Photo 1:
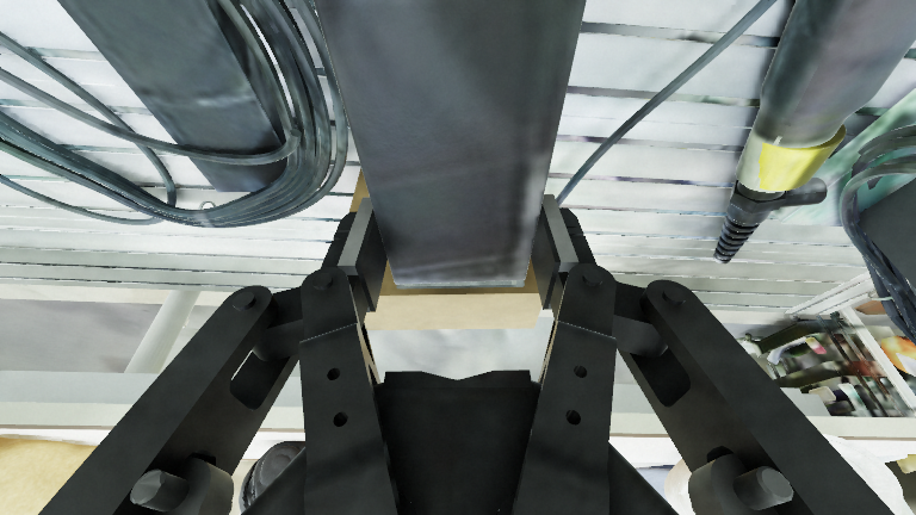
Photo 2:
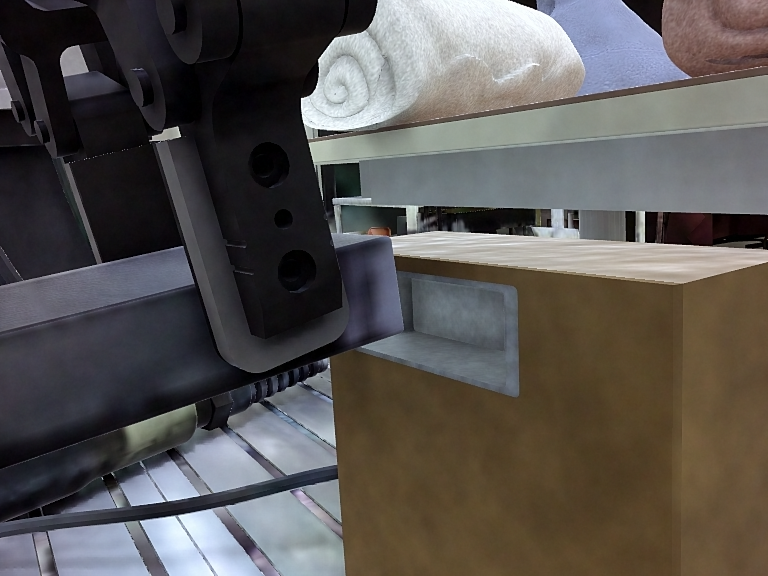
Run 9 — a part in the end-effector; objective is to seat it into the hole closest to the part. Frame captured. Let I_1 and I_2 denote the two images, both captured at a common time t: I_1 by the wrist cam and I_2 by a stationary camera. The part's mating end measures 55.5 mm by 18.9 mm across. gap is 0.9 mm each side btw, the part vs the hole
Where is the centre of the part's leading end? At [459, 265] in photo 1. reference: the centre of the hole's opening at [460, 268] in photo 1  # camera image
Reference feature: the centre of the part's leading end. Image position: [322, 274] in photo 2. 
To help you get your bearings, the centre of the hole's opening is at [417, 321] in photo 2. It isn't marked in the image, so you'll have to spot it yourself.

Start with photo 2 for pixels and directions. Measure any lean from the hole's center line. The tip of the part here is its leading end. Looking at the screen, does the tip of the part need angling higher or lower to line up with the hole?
Lower
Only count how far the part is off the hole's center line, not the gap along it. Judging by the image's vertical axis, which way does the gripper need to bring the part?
Down
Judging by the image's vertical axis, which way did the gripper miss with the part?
Up
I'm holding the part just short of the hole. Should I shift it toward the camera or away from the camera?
I should shift it away from the camera.
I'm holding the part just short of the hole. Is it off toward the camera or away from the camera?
It's off toward the camera.
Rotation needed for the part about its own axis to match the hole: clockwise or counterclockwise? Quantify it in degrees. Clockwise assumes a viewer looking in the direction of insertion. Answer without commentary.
1° clockwise
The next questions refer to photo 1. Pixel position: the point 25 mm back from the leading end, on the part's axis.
[456, 223]
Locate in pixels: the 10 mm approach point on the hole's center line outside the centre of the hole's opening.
[459, 257]
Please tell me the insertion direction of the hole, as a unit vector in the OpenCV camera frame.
[0.05, 0.57, 0.82]
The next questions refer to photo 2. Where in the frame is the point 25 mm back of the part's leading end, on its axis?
[216, 304]
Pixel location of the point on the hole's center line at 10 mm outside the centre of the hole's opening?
[384, 329]
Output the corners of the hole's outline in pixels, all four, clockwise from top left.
[347, 269], [503, 291], [507, 388], [352, 344]
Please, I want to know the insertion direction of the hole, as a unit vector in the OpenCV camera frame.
[0.80, -0.15, 0.58]
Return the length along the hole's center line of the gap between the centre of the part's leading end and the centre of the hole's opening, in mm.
24.8
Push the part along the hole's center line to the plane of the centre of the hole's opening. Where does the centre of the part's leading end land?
[411, 260]
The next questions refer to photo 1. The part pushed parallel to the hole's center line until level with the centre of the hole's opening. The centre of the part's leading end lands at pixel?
[462, 293]
